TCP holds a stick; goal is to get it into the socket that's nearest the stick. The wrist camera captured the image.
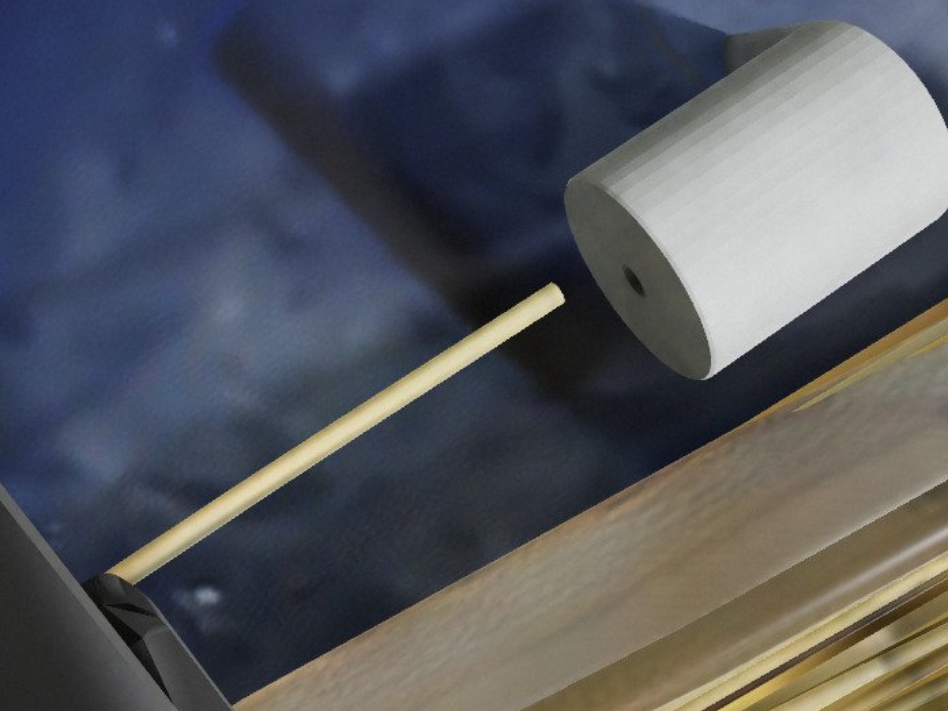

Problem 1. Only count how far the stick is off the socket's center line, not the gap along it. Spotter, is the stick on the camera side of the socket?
Yes
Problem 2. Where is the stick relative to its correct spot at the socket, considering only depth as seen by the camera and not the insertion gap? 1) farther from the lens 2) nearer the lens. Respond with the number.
2
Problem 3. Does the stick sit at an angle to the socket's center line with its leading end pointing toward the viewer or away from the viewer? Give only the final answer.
away
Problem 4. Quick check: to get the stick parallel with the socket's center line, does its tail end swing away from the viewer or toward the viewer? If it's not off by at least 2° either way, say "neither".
away
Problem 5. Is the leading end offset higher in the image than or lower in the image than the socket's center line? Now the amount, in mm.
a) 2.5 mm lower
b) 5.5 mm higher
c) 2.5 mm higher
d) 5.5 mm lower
b
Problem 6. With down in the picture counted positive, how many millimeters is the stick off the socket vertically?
-5.5 mm
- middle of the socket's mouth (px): [634, 281]
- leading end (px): [557, 292]
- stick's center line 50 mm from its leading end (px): [296, 466]
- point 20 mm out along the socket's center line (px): [536, 347]
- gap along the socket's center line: 12.6 mm
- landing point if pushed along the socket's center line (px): [620, 250]
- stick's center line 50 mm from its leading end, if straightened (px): [297, 467]
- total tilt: 5°
